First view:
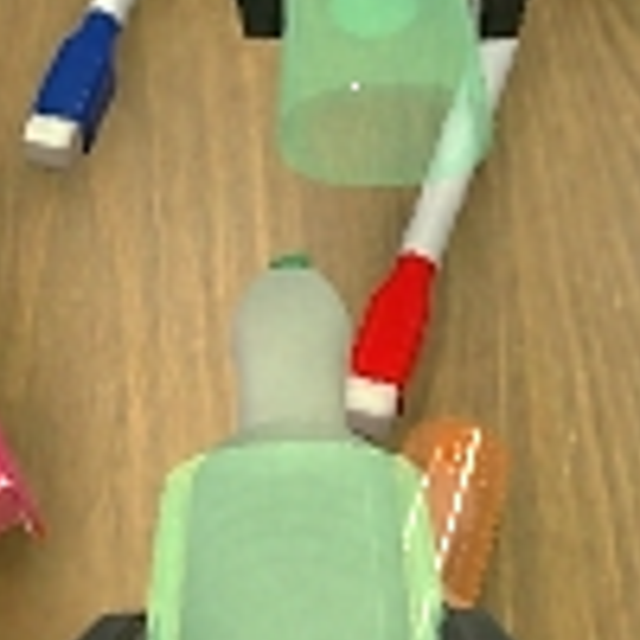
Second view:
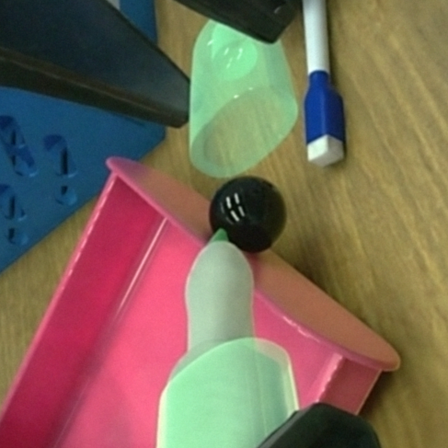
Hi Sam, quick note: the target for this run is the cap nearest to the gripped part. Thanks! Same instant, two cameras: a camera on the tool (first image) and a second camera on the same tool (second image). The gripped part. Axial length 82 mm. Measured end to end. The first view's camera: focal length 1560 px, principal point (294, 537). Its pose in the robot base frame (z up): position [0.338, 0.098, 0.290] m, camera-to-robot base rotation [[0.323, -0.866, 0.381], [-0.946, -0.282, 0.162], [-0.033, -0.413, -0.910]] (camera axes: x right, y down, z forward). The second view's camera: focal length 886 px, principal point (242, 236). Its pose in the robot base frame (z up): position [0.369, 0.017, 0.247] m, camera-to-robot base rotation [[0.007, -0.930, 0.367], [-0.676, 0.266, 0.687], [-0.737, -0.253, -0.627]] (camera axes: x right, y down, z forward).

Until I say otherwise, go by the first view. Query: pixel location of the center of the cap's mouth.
(385, 137)
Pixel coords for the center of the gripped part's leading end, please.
(290, 254)
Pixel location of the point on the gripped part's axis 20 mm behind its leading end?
(291, 389)
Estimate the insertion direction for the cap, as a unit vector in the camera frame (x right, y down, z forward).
[-0.02, -0.81, 0.59]
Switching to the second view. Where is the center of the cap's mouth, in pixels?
(243, 134)
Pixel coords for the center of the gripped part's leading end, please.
(216, 234)
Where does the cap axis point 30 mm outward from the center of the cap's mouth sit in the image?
(256, 245)
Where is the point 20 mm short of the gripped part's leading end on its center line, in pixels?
(220, 317)
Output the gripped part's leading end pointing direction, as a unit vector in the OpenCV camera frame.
[-0.05, -0.71, 0.70]
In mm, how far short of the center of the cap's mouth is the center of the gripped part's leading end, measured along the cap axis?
17.6 mm
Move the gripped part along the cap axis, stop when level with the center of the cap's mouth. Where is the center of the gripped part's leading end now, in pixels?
(211, 172)
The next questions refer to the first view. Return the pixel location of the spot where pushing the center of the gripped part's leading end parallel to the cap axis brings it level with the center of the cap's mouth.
(287, 149)
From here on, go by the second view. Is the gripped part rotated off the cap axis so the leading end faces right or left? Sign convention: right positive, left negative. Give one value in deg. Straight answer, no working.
1
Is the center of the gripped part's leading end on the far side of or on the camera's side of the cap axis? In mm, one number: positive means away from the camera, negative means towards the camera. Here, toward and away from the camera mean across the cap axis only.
9.1
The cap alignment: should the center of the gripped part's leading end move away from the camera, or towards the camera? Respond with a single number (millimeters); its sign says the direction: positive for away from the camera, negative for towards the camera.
-9.1
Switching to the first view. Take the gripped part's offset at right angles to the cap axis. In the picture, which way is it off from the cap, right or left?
left
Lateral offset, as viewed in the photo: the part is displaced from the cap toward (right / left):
Left
